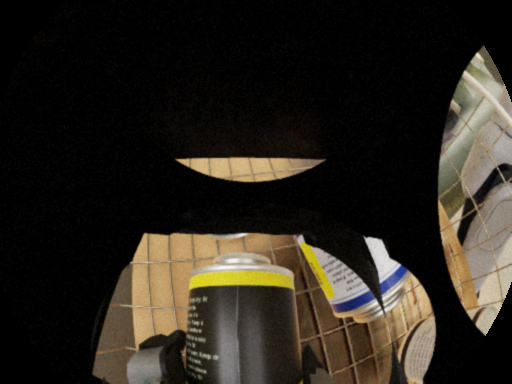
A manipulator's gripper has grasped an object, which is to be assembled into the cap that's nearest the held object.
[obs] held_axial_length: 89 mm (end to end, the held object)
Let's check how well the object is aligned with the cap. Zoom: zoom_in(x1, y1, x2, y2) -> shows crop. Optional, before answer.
zoom_in(140, 124, 400, 384)
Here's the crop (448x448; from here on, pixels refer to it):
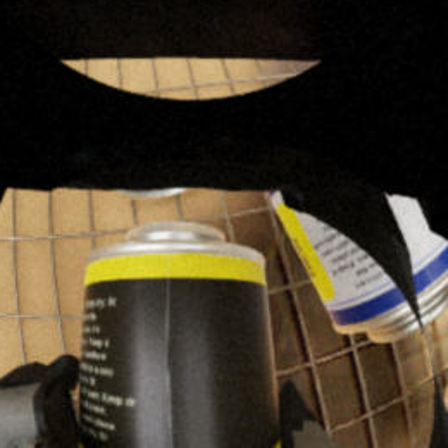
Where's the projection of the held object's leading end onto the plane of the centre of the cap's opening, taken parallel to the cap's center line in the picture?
[162, 179]
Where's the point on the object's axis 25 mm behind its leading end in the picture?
[175, 301]
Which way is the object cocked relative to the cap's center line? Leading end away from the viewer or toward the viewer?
Away
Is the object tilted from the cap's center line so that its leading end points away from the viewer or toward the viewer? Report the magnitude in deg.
Away, 8°
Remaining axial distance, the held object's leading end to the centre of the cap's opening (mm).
27 mm
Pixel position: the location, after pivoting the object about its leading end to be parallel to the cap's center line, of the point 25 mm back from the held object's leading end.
[188, 301]
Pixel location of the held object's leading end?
[174, 240]
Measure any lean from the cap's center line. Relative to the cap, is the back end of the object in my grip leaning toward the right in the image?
No
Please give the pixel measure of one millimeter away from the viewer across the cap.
0.9
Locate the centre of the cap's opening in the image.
[161, 179]
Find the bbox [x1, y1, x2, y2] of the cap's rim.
[111, 155, 211, 198]
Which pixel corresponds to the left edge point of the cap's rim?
[111, 187]
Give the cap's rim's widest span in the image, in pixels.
101 px
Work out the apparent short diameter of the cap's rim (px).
40 px
